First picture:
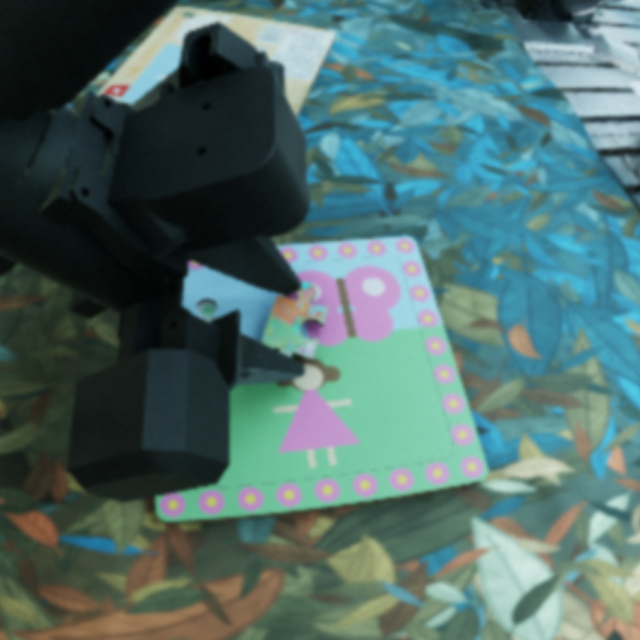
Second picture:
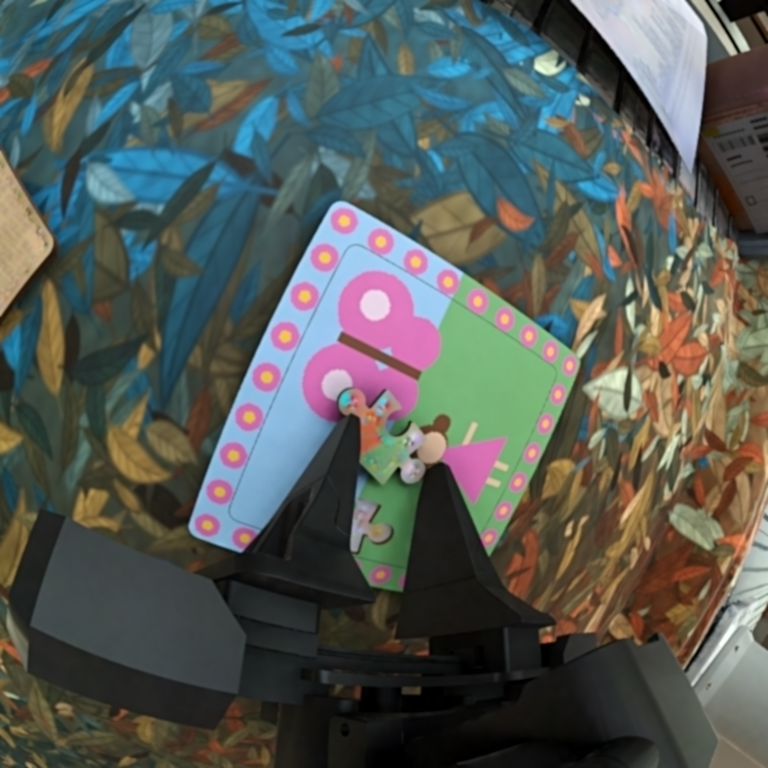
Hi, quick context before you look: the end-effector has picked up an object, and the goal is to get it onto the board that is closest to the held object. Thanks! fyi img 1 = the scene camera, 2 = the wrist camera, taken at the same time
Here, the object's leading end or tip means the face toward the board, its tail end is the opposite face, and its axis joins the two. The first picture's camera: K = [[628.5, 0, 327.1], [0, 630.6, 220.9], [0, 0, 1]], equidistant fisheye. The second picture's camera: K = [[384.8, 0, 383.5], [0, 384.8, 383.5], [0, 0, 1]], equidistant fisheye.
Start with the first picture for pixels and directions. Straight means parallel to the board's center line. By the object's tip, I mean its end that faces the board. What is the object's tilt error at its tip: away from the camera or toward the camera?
The tip is off by 6.2° away from the camera.

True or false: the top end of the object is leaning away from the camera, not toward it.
False

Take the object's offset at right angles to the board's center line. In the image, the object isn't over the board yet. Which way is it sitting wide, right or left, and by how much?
Left, 6.3 mm

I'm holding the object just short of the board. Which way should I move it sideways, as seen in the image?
Right.

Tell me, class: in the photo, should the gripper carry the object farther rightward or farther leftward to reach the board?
It should carry it farther rightward.

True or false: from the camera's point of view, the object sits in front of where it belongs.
False

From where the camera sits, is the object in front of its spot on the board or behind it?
behind

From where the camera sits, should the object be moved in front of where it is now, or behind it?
in front
